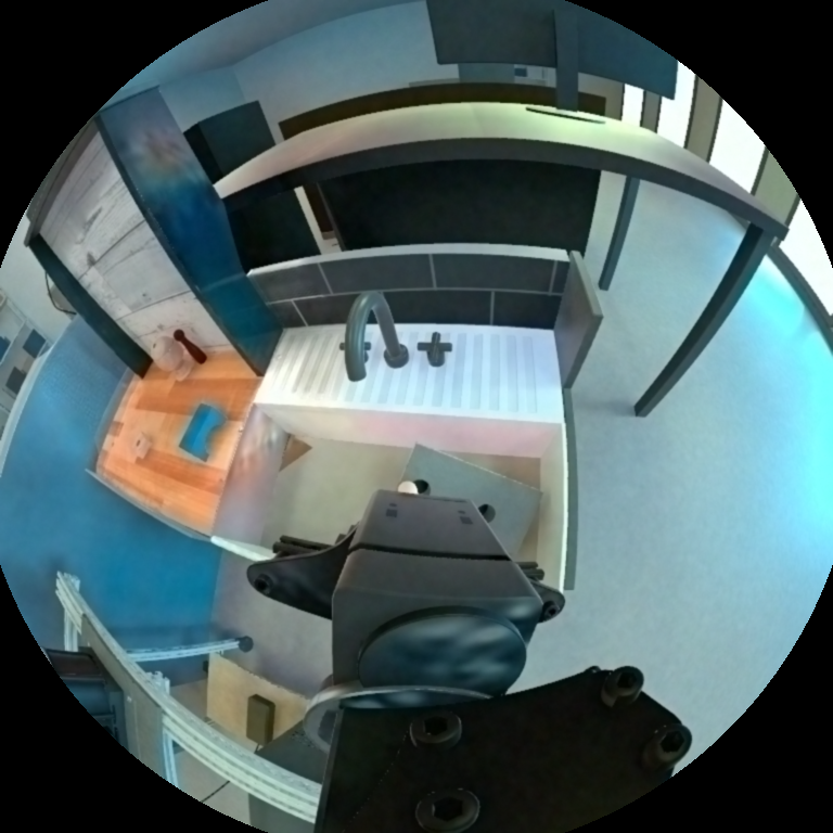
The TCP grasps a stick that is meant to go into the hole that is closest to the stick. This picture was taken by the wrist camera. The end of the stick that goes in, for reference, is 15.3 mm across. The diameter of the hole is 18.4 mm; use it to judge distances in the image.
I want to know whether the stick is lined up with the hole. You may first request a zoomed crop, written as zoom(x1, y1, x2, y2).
zoom(350, 430, 460, 540)
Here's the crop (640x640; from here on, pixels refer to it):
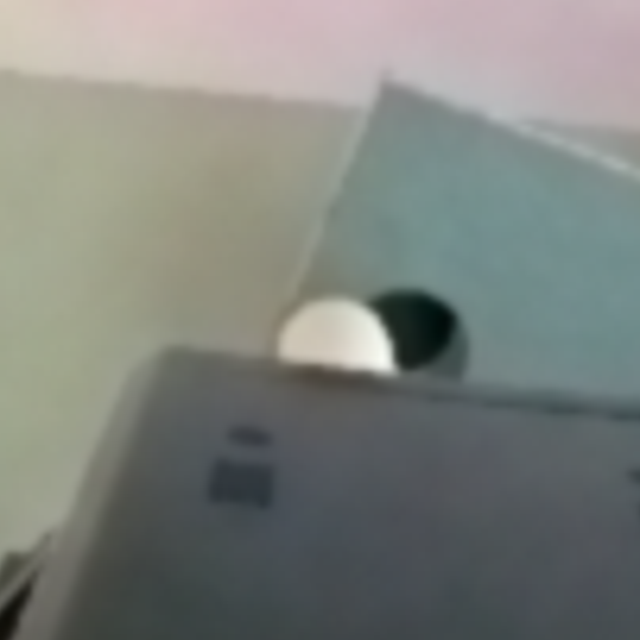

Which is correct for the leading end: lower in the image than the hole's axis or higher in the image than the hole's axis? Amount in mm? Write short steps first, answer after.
Leading end at x=334, y=352, hole at x=406, y=349
Gap along the axis ≈ 18.2 mm
Pushed straight in, it lands at x=333, y=327
Its miss has a component of 22.1 px toward the top of the picture
Scale that way ≈ 6.6 px/mm
Offset = 22.1 / 6.6 = 3.3 mm
Answer: Higher, 3.3 mm
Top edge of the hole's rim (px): x=406, y=288
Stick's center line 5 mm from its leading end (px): x=334, y=358
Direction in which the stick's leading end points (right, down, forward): [-0.05, 0.06, 1.00]
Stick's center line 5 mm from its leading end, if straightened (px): x=334, y=359
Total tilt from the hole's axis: 1°
